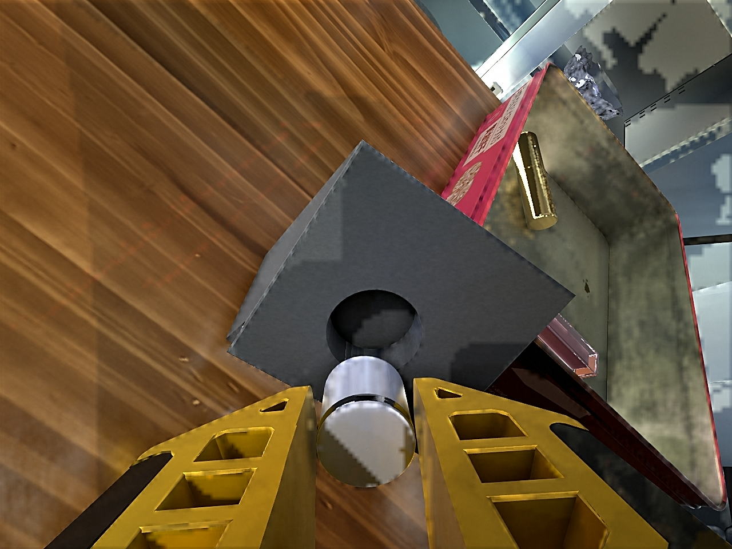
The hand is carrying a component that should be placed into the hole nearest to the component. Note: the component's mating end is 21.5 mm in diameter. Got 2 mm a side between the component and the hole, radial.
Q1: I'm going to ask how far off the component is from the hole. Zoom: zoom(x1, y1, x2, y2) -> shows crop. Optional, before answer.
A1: zoom(230, 230, 510, 510)
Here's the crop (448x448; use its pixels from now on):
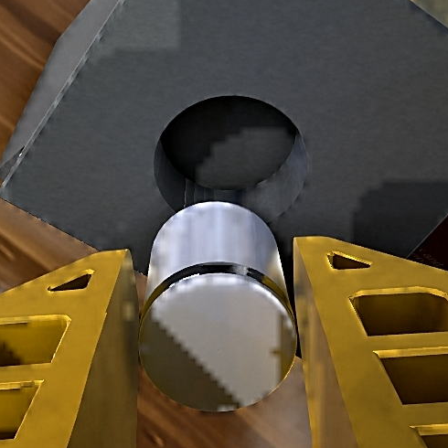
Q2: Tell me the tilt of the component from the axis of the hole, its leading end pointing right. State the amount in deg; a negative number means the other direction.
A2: -1
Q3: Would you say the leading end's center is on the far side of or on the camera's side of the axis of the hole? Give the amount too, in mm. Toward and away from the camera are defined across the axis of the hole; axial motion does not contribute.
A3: far side, 15.8 mm
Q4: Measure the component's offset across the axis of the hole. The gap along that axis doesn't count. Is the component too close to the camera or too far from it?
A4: Too far
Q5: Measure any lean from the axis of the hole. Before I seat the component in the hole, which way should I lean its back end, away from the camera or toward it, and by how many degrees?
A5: Away from the camera, by 5 degrees.
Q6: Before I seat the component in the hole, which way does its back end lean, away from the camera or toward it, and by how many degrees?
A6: Toward the camera, by 5 degrees.
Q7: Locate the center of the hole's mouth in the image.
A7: (230, 166)
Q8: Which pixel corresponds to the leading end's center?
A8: (214, 256)
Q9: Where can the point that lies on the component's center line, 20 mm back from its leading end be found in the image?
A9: (217, 338)
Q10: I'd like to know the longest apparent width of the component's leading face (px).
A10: 126 px
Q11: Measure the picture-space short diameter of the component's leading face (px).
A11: 111 px
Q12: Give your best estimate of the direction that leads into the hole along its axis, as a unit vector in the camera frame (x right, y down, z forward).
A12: [-0.02, -0.35, 0.94]
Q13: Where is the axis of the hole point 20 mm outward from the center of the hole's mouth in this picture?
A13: (236, 240)
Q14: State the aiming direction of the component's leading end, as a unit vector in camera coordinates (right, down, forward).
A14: [-0.03, -0.26, 0.96]
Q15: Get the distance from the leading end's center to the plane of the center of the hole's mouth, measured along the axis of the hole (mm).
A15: 2.7 mm
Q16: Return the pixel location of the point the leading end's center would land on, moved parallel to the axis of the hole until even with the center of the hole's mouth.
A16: (214, 247)
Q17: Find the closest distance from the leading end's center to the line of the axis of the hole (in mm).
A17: 16.2 mm
